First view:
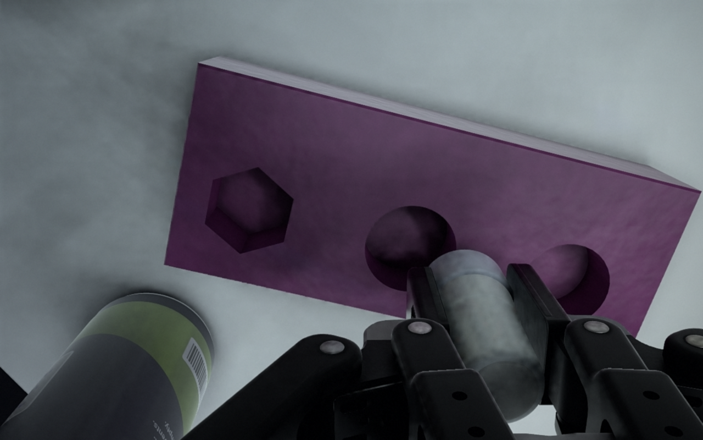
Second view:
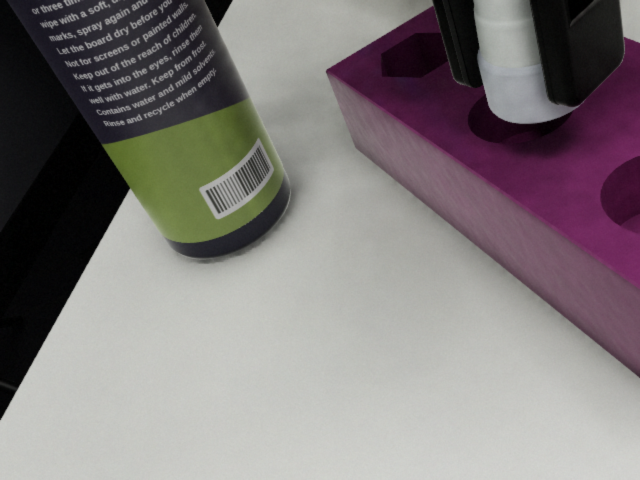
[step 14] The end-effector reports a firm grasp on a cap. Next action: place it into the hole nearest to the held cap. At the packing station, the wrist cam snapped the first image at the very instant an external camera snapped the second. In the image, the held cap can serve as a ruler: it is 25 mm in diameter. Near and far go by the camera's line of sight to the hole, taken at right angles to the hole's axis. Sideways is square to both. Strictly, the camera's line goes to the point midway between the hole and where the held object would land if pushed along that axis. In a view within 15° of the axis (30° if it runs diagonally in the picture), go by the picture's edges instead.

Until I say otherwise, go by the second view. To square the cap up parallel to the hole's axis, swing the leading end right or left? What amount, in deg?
left, 0.6°

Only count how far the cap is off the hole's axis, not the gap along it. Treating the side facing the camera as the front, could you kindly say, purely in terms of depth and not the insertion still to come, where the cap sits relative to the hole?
In front of it

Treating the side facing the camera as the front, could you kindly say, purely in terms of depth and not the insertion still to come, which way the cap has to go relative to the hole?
Toward the back
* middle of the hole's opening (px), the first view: (410, 249)
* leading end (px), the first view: (461, 288)
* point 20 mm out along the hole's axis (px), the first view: (417, 275)
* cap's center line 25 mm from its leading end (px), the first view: (478, 330)
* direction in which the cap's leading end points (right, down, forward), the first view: [0.00, -0.32, 0.95]
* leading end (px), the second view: (539, 92)
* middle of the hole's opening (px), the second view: (520, 110)
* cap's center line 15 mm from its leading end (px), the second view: (529, 40)
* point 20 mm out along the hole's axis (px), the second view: (507, 47)
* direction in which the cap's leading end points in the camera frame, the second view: [0.34, 0.70, 0.63]
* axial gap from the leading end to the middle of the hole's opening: 13.9 mm
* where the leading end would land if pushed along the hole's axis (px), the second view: (547, 137)
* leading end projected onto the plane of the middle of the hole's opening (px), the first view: (453, 269)

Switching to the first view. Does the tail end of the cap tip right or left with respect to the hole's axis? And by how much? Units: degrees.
left, 0.6°

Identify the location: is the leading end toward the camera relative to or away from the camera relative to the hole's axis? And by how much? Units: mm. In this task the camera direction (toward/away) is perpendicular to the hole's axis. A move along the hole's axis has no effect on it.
away, 11.3 mm
